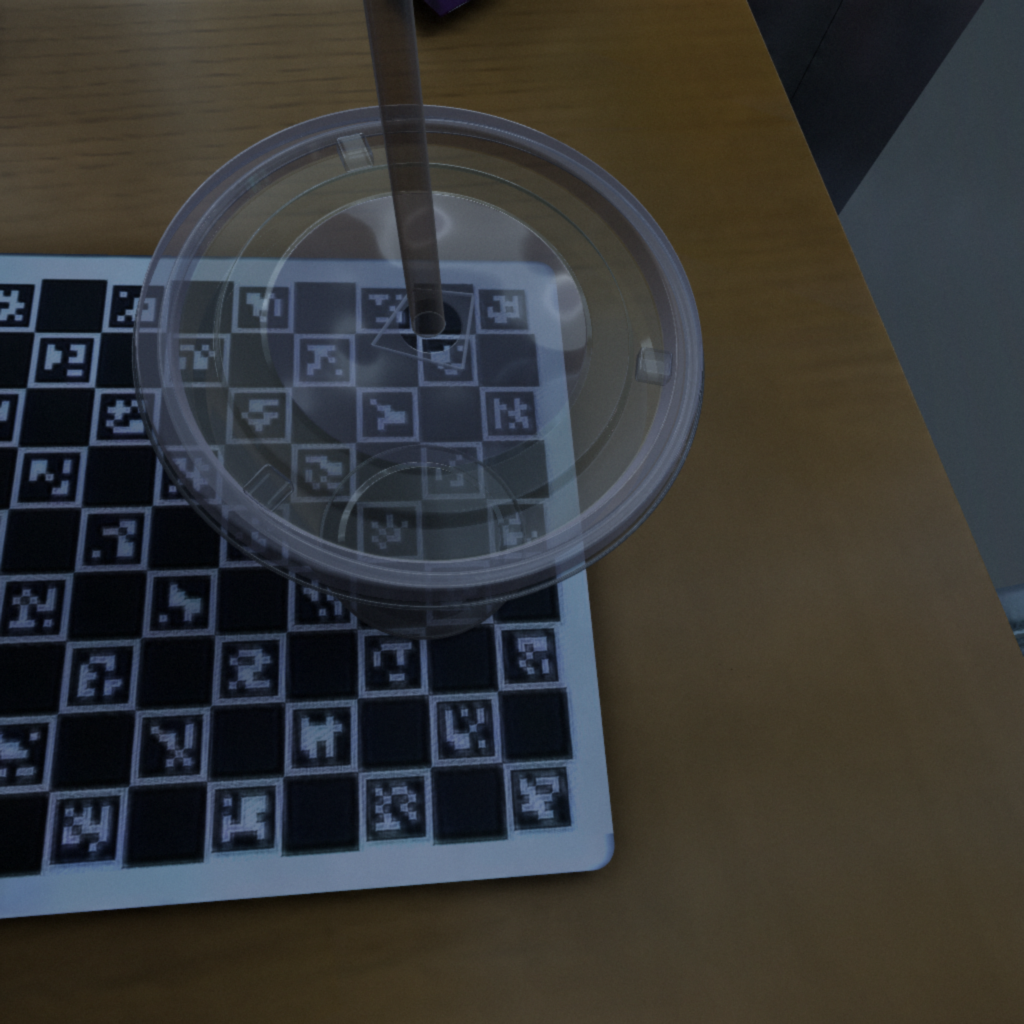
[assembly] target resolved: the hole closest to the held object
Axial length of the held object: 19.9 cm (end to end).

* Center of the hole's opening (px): [428, 330]
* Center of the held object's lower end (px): [428, 325]
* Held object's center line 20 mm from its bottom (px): [417, 236]
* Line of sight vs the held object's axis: 42.4 degrees
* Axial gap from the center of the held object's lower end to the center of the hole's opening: 1 mm
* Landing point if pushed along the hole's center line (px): [428, 329]
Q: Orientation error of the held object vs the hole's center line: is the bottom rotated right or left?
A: Right
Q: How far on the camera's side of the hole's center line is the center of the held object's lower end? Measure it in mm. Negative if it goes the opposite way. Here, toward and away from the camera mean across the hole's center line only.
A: 0
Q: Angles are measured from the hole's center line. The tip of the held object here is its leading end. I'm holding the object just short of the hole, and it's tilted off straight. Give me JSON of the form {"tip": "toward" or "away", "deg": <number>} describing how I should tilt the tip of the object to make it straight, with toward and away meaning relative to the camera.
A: {"tip": "away", "deg": 7.7}
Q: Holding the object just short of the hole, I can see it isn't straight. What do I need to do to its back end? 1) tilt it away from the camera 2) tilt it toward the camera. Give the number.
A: 2
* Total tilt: 10.5 degrees
